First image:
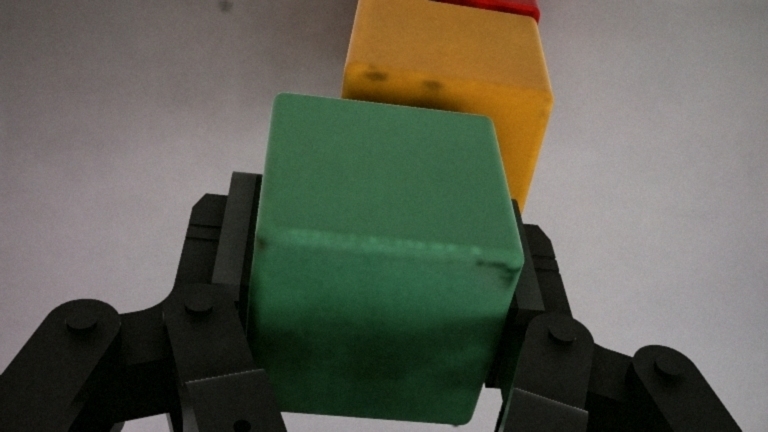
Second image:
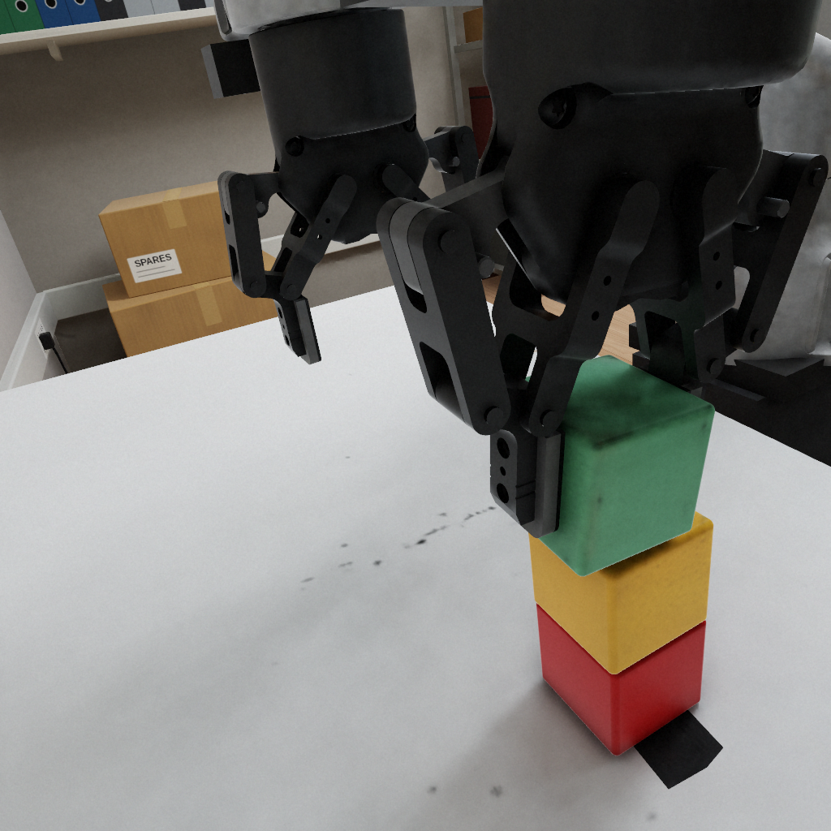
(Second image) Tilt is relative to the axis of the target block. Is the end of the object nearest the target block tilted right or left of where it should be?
left
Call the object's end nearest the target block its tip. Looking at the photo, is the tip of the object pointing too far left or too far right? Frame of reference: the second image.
It's pointing too far left.
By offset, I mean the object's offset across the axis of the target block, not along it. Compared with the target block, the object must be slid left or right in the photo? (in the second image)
Right
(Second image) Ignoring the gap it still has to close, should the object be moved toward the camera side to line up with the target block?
No
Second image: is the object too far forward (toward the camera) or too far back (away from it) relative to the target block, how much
too far forward, 11.1 mm
